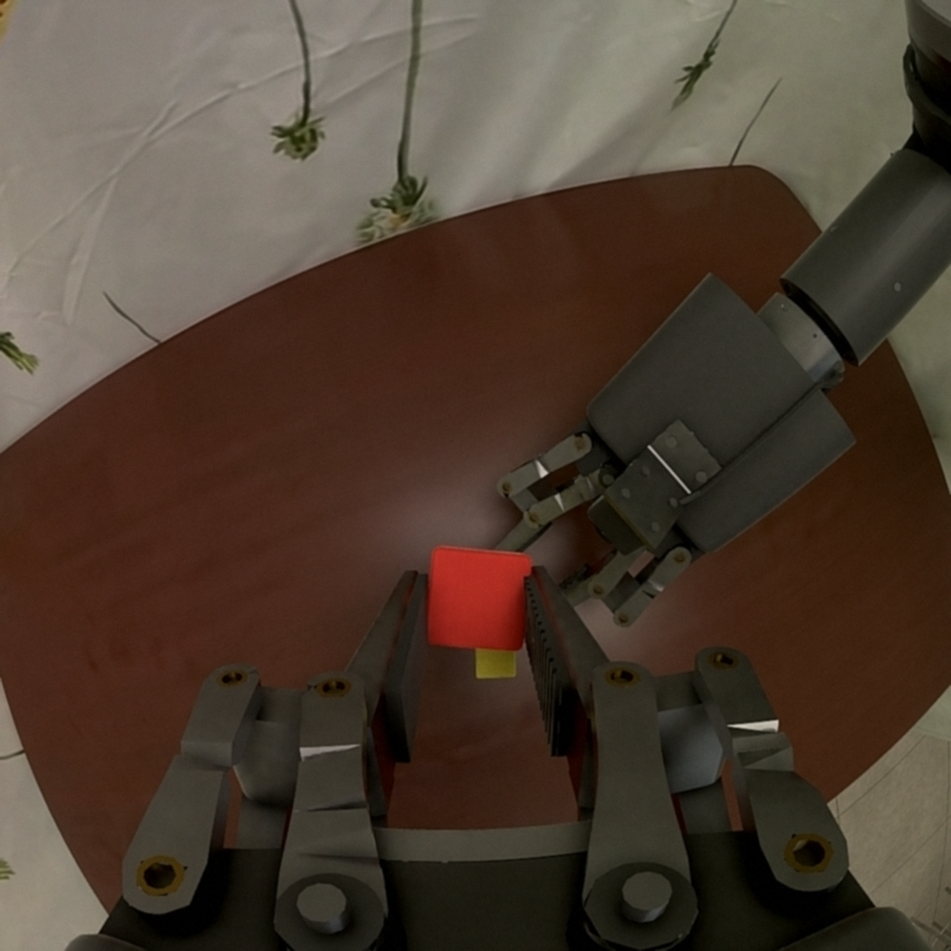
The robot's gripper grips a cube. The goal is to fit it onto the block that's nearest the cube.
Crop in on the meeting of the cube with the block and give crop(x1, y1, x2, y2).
crop(380, 410, 680, 710)
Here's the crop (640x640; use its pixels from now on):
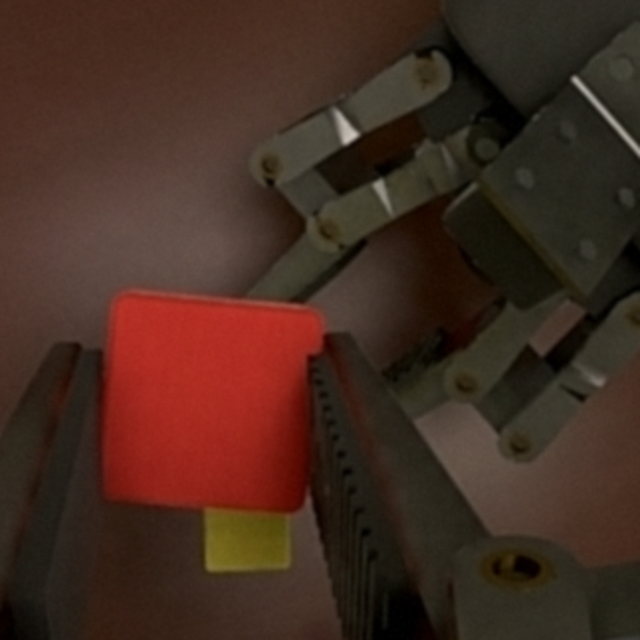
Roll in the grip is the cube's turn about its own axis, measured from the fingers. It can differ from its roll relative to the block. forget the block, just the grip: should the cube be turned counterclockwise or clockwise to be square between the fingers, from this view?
counterclockwise
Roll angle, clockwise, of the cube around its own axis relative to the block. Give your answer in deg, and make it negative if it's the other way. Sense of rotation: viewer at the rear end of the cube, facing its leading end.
+7
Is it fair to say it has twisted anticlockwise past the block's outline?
No
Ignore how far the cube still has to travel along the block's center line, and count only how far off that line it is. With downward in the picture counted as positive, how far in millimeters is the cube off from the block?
-14.9 mm
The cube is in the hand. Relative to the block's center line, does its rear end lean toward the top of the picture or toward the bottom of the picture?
down
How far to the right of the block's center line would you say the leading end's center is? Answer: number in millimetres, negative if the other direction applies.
-5.8
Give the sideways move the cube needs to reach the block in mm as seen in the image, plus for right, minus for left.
+5.8 mm
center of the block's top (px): (245, 486)
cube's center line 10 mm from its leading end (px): (209, 401)
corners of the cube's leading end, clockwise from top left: (121, 288), (313, 306), (295, 493), (104, 476)
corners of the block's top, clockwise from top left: (199, 399), (286, 396), (291, 569), (205, 573)
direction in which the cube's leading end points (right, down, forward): [0.00, 0.13, 0.99]
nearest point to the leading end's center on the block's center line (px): (246, 488)
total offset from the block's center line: 16.0 mm
